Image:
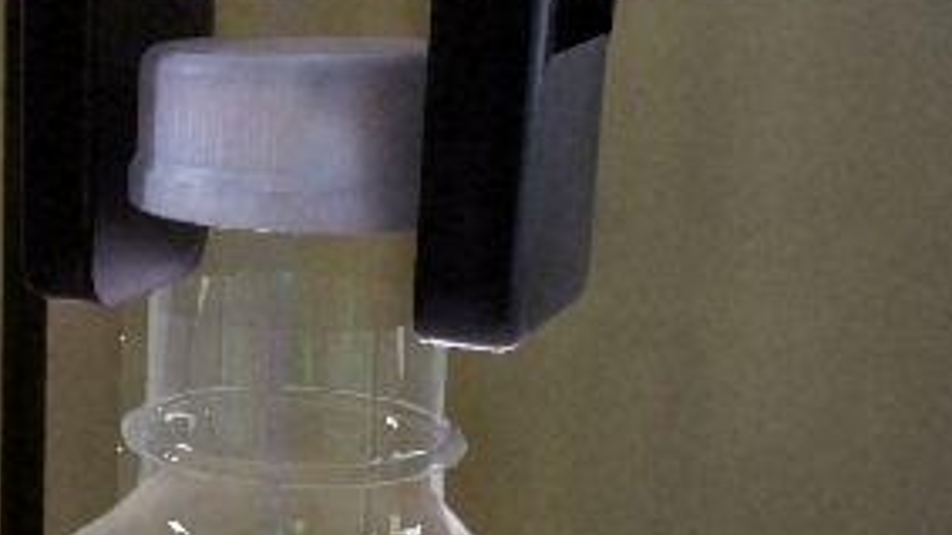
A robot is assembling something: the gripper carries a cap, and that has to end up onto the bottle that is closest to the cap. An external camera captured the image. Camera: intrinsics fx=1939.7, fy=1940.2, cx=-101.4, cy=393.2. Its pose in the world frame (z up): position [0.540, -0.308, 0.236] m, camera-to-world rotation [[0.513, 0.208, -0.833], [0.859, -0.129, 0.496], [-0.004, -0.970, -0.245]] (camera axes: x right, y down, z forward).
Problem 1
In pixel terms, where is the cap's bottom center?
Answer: [311, 203]
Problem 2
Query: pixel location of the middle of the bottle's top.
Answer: [291, 418]
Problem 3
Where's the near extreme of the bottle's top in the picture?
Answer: [289, 466]
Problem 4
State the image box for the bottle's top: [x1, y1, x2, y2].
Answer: [120, 379, 466, 466]
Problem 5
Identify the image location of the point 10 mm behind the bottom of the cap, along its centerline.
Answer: [317, 74]
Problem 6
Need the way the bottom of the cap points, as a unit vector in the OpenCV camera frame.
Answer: [0.01, 0.97, 0.25]
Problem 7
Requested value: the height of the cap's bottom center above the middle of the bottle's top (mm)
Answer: 17.9 mm
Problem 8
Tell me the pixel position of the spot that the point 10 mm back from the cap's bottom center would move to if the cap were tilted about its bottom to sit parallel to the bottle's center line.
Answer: [318, 74]
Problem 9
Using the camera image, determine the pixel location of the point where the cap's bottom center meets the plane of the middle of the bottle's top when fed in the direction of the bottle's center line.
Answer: [301, 426]
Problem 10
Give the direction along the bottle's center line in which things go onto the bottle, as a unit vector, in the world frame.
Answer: [0.00, 0.00, -1.00]
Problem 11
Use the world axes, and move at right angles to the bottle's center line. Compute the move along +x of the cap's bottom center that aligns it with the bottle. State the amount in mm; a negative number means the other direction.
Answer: -2.1
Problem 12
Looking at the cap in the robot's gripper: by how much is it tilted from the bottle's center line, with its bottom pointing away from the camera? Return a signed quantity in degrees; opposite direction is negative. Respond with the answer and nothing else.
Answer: 0.2
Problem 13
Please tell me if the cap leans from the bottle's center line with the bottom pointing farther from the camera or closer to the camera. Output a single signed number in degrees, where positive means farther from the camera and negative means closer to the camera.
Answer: 0.2
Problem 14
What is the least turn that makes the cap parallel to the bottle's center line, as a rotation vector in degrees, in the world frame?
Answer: [0, 0, 0]
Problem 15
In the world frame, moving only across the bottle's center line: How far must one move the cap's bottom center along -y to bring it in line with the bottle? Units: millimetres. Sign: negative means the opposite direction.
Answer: -0.9
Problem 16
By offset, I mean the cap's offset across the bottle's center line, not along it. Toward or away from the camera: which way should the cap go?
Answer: Away from the camera
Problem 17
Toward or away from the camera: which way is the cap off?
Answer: Toward the camera
